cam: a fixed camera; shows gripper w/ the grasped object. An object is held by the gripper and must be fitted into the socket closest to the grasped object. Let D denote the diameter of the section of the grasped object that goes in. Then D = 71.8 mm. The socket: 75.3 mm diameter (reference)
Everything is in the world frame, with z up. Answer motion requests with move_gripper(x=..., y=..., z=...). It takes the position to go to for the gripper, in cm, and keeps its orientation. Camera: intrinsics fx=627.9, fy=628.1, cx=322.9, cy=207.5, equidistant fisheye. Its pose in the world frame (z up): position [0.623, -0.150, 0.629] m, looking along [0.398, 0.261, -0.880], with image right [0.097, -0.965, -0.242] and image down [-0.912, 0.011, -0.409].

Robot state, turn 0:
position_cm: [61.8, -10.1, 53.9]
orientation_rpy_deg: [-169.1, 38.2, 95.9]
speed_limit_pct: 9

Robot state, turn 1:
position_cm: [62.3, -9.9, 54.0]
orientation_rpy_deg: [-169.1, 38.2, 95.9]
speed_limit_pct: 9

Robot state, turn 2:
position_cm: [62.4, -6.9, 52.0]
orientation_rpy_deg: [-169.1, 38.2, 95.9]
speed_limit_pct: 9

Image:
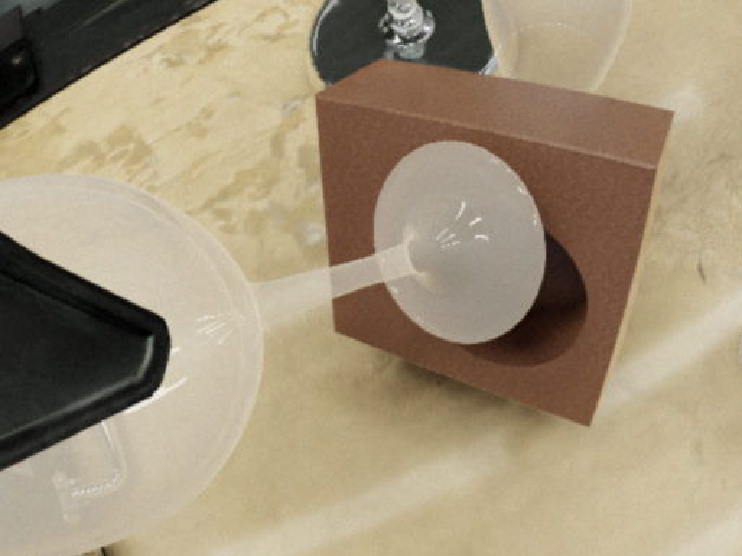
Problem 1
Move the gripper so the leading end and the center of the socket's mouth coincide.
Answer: move_gripper(x=61.5, y=-8.3, z=48.9)
